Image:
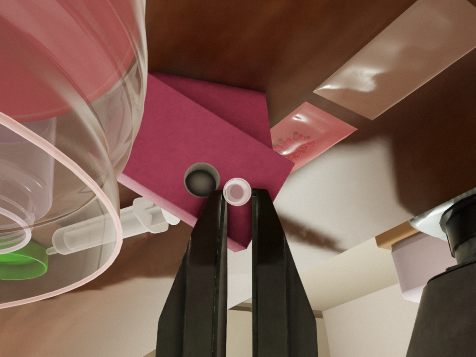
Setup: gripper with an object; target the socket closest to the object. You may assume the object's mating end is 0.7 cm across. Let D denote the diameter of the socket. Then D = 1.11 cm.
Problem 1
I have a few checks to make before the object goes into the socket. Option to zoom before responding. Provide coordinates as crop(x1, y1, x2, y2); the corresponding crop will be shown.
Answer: crop(160, 120, 300, 260)
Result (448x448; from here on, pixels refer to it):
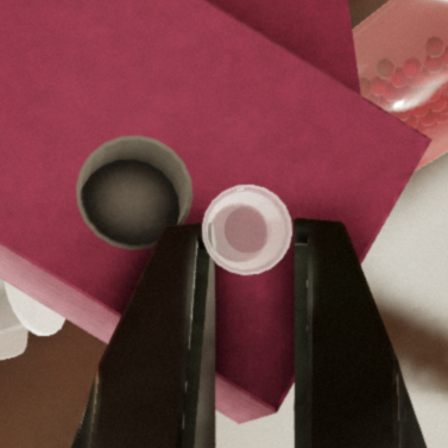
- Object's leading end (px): [238, 232]
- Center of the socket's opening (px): [134, 192]
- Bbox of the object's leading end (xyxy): [208, 202, 268, 263]
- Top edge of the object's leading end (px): [238, 202]
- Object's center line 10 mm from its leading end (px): [244, 230]

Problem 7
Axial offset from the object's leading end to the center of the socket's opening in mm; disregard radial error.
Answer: Can't tell exactly from nearly end-on: probably 0 to 10 mm. A side view would settle it.
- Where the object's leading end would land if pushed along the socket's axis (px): [236, 235]
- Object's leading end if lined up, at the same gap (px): [136, 188]

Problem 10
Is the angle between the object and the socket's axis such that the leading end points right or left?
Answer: Right

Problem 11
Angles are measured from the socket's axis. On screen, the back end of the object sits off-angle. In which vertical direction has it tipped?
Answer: Down

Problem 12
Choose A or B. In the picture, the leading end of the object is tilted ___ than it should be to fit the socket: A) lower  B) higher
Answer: B

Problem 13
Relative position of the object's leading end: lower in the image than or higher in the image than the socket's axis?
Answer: Lower

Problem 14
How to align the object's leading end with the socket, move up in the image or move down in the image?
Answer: Up

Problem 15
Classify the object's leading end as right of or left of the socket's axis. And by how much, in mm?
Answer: Right, 10.6 mm

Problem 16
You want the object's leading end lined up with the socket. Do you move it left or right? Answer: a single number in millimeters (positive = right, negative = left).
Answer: -10.6
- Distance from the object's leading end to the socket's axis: 11.4 mm
